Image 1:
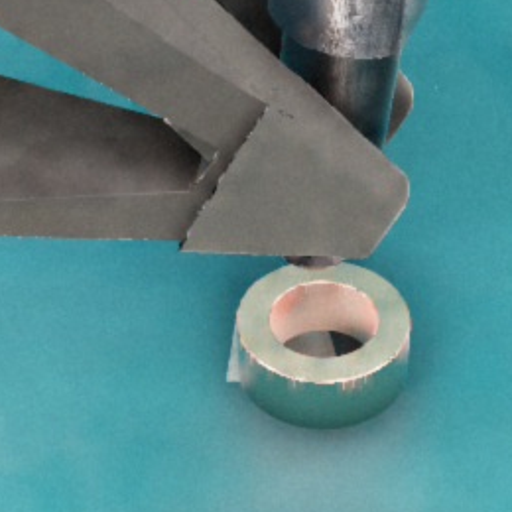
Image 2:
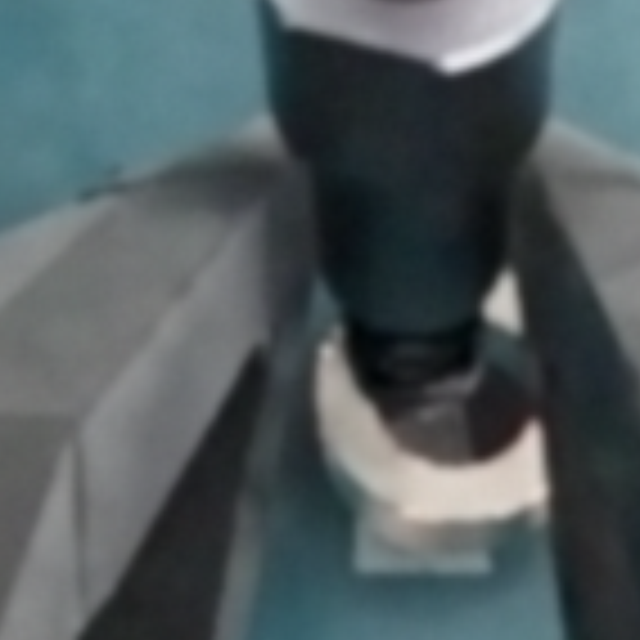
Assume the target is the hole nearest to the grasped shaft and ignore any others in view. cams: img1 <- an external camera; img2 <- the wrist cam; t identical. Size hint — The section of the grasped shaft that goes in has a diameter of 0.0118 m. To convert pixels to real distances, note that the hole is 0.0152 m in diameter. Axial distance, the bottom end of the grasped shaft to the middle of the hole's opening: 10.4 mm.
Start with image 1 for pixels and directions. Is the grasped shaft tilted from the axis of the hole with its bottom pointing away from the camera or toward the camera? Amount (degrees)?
0°
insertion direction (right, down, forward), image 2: [-0.05, 0.48, 0.88]
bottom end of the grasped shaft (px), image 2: (415, 367)
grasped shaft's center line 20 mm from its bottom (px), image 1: (325, 136)
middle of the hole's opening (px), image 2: (456, 388)

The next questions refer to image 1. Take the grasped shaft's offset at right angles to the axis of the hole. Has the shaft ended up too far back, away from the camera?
Yes

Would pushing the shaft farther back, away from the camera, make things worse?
Yes
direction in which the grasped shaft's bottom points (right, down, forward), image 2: [-0.05, 0.57, 0.82]
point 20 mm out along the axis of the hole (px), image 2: (458, 296)
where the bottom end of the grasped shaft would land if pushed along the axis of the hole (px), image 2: (416, 412)
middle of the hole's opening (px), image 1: (323, 318)
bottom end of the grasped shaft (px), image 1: (309, 247)
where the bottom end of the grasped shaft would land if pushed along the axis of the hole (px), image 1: (309, 300)

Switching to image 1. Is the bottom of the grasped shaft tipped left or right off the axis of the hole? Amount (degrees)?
6° left

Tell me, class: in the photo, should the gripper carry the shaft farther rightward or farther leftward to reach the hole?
It should carry it farther rightward.

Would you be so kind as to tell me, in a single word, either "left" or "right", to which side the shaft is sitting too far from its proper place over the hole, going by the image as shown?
left
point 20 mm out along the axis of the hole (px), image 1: (324, 213)
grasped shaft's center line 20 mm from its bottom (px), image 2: (413, 242)
